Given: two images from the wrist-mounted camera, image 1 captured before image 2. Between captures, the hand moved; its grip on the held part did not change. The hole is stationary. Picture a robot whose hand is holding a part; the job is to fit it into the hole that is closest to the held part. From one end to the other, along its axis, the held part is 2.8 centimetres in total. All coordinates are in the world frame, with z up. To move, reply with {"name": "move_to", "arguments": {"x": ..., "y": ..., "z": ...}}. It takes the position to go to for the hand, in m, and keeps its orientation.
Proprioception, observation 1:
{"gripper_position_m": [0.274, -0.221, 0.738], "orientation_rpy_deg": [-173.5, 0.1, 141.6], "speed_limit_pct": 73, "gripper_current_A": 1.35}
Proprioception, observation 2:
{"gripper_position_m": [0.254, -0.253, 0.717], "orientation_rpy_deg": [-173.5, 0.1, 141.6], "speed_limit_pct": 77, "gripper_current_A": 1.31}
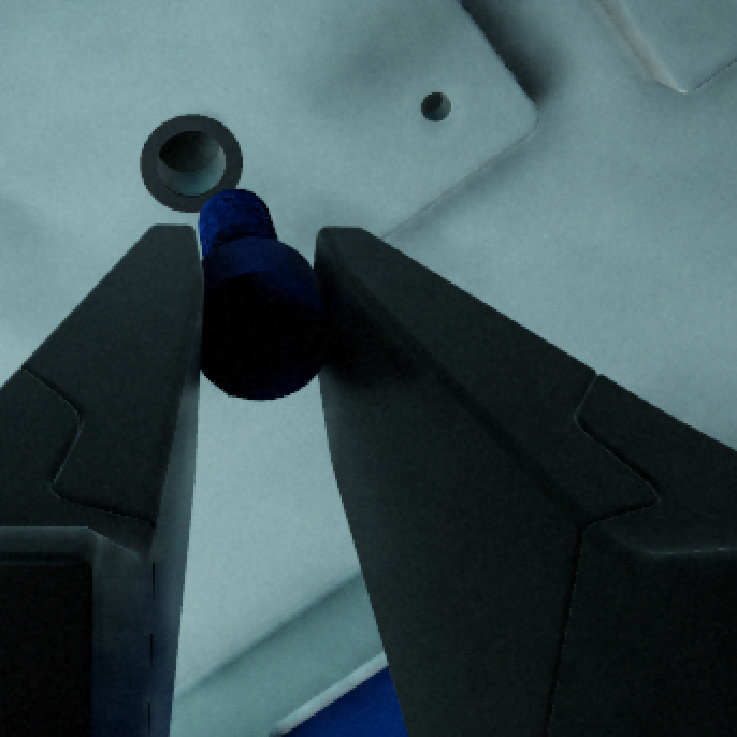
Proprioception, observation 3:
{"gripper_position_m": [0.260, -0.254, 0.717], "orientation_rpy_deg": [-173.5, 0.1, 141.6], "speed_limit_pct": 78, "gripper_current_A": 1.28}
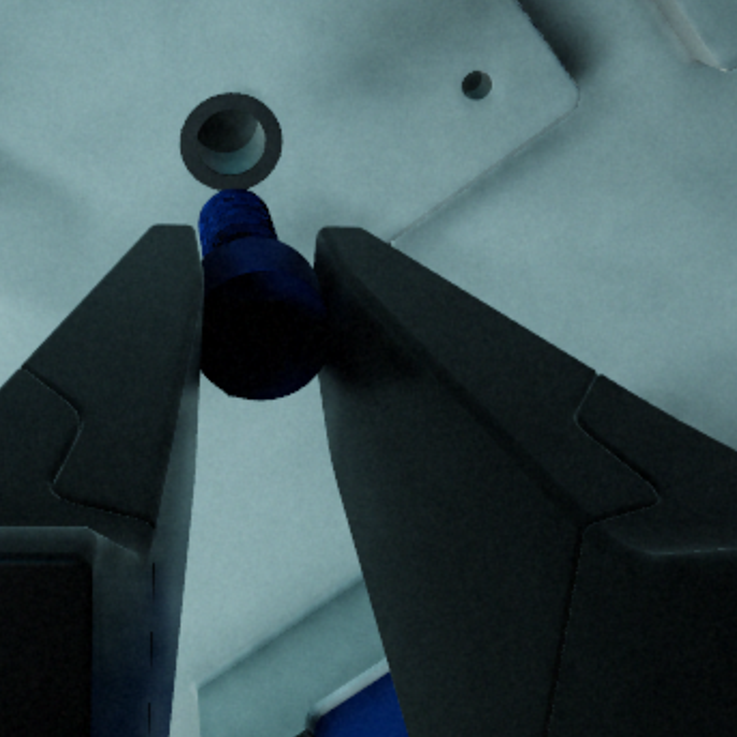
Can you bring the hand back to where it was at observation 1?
{"name": "move_to", "arguments": {"x": 0.274, "y": -0.221, "z": 0.738}}
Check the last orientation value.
[-173.5, 0.1, 141.6]
